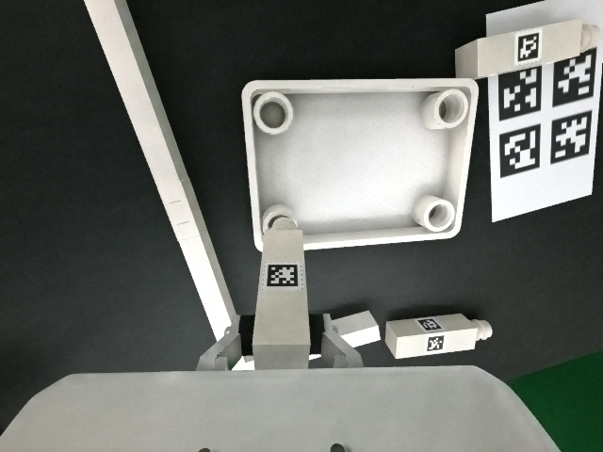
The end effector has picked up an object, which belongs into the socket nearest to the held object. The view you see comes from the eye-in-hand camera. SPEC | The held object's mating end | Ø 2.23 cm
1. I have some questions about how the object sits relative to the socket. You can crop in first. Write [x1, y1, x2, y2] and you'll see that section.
[230, 180, 360, 310]
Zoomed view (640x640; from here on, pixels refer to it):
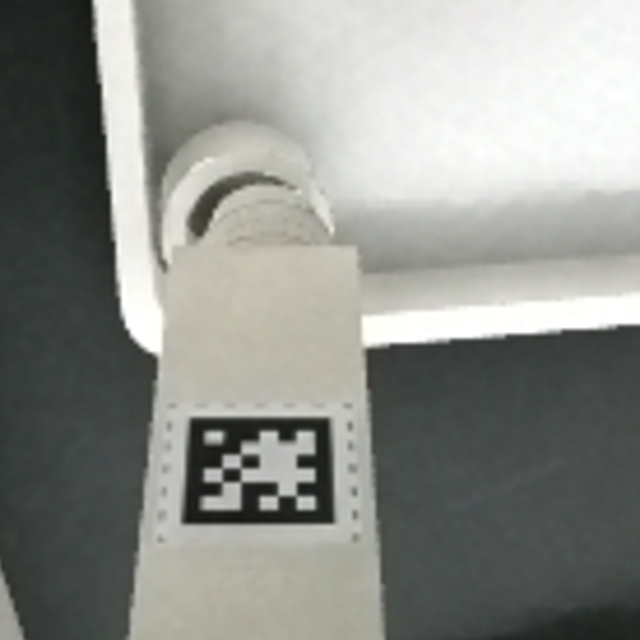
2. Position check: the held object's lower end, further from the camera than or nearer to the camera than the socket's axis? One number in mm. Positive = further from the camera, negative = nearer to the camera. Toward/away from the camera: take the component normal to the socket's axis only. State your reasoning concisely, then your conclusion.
Leading end at [265, 226], socket at [250, 234]
Gap along the axis ≈ 8.7 mm
Pushed straight in, it lands at [262, 213]
Its miss has a component of 16.7 px nearer to the camera
Scale that way ≈ 5.05 px/mm
Offset = 16.7 / 5.05 = 3.3 mm
Final answer: -3.3
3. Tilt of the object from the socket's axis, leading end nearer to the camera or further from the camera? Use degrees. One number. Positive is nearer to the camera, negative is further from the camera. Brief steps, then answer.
Leading end at [265, 226]
50 mm back along its center line: [262, 416]
If it were straight, that would be at [290, 321]
The difference has a component of 92.8 px further from the camera
At about 6.1 px/mm, that's 92.8 / 6.1 = 15.2 mm
Its rear end leans asin(15.2 / 50) = 18° that way, so its leading end points nearer to the camera
Final answer: 18
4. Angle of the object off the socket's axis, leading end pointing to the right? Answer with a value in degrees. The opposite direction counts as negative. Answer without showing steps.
9
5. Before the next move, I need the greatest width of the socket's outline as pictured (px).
129 px
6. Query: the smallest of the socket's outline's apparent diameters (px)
121 px
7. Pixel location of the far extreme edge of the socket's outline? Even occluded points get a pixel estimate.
[264, 293]
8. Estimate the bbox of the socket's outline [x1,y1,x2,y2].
[185, 172, 313, 294]
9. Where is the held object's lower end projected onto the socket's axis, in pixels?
[253, 247]
